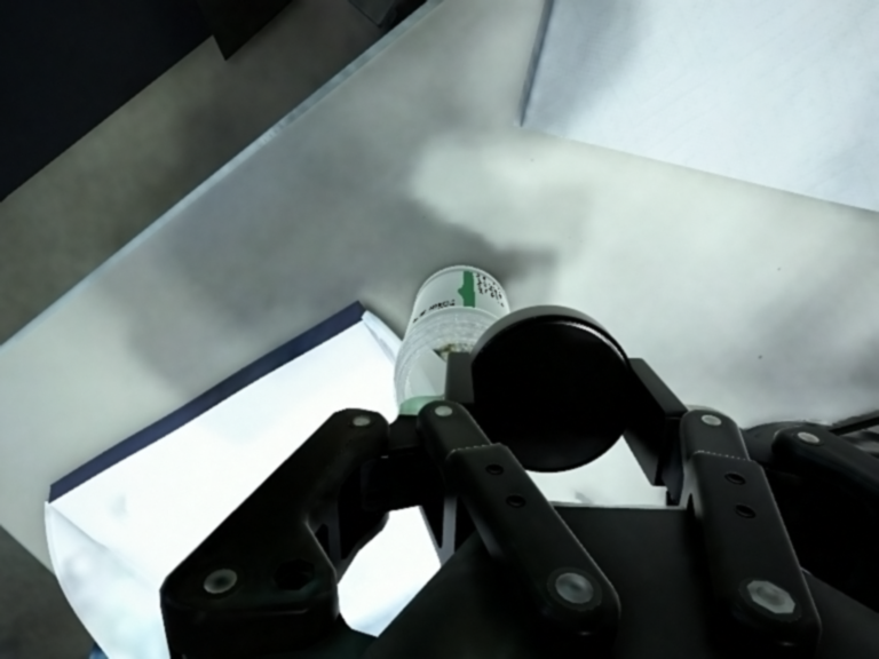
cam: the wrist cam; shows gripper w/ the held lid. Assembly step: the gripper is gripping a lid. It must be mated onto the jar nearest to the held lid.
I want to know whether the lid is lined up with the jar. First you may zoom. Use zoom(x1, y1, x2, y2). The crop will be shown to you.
zoom(230, 169, 720, 659)
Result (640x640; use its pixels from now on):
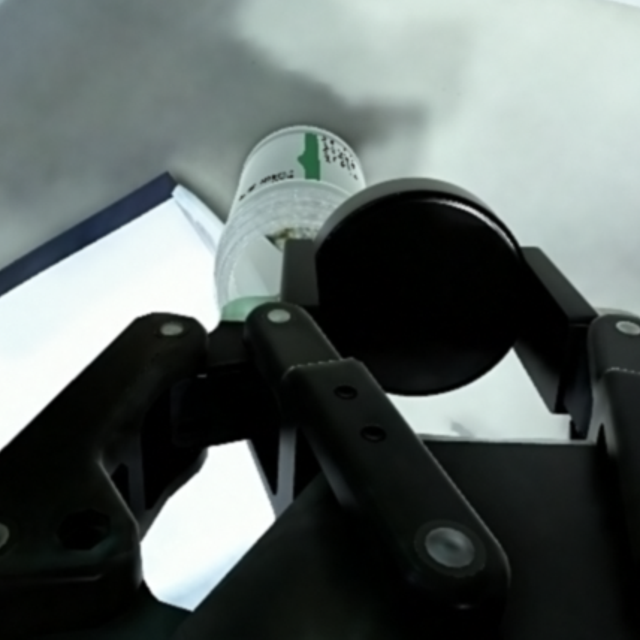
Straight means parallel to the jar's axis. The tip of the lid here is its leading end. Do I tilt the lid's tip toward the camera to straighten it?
Yes.
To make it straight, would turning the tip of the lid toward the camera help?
Yes
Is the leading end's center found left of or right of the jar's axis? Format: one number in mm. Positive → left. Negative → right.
-27
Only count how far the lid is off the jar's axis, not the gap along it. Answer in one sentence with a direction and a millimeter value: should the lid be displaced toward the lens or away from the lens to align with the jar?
It should be displaced 4 mm away from the lens.
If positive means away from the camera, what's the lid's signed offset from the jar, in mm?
-4 mm
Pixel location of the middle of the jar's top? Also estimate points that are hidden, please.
(299, 296)
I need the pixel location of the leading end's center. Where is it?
(409, 278)
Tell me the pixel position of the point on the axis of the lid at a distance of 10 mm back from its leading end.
(415, 294)
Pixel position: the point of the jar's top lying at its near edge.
(285, 217)
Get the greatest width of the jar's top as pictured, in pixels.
168
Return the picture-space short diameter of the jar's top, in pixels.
152
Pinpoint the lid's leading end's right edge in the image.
(515, 263)
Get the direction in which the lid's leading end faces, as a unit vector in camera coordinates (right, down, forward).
[0.05, -0.27, 0.96]
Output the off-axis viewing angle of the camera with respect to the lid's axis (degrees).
23
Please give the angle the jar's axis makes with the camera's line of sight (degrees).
26
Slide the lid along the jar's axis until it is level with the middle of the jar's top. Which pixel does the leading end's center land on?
(406, 267)
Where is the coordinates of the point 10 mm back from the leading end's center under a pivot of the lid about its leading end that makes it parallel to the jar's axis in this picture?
(416, 296)
